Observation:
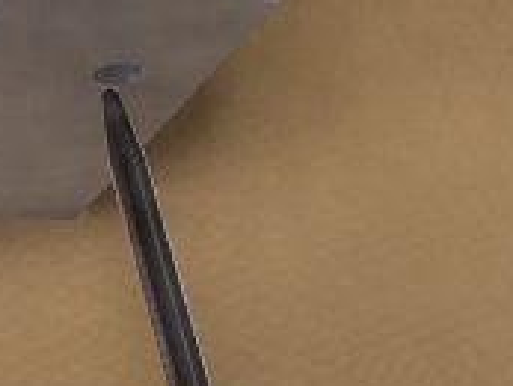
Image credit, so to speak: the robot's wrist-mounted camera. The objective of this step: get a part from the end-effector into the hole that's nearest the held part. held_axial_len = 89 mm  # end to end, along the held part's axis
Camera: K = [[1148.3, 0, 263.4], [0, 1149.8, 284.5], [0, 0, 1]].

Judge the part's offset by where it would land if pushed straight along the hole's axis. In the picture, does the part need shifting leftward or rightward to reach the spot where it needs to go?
It needs shifting rightward.

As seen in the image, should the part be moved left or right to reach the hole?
Right

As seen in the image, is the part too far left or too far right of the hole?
Too far left

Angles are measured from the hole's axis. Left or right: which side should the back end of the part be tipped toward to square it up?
Left

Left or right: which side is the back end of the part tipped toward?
Right

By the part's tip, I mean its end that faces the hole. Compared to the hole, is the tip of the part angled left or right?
Left.

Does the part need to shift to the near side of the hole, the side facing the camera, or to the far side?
near

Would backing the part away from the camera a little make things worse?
Yes

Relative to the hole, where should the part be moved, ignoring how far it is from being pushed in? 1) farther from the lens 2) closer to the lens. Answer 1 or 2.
2

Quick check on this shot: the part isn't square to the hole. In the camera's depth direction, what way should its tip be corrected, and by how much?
Away from the camera, 5°
